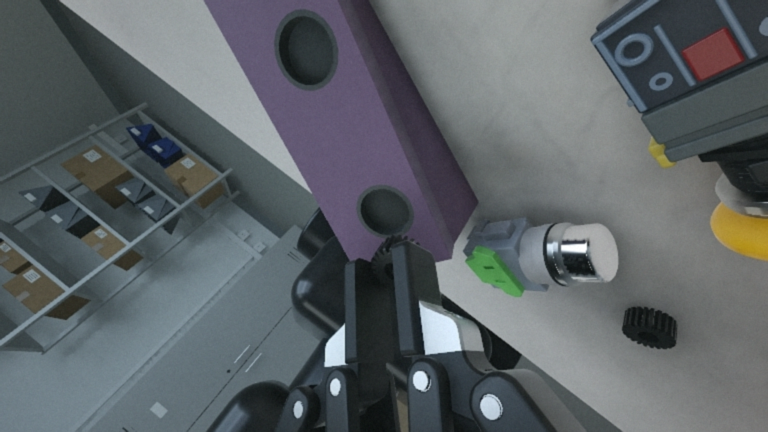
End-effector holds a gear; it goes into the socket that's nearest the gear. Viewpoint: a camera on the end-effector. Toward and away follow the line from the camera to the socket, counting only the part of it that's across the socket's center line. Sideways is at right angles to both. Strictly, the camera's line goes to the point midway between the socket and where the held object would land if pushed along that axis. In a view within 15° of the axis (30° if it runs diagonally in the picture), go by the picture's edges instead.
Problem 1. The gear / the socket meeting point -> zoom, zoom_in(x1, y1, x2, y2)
zoom_in(330, 150, 500, 320)
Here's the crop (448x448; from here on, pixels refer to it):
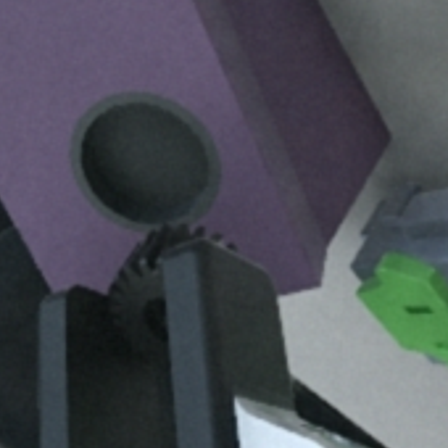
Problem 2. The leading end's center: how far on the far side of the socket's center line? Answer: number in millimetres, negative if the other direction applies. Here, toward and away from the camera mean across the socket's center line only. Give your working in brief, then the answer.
Leading end at [192, 279], socket at [143, 165]
Gap along the axis ≈ 18.0 mm
Pushed straight in, it lands at [215, 225]
Its miss has a component of 18.9 px away from the camera
Scale that way ≈ 4.61 px/mm
Offset = 18.9 / 4.61 = 4.1 mm
Answer: +4.1
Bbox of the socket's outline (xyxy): [80, 103, 209, 224]
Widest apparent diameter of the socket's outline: 135 px
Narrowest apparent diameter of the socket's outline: 114 px
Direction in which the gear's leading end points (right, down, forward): [0.34, -0.43, 0.84]
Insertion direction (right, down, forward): [0.29, -0.44, 0.85]
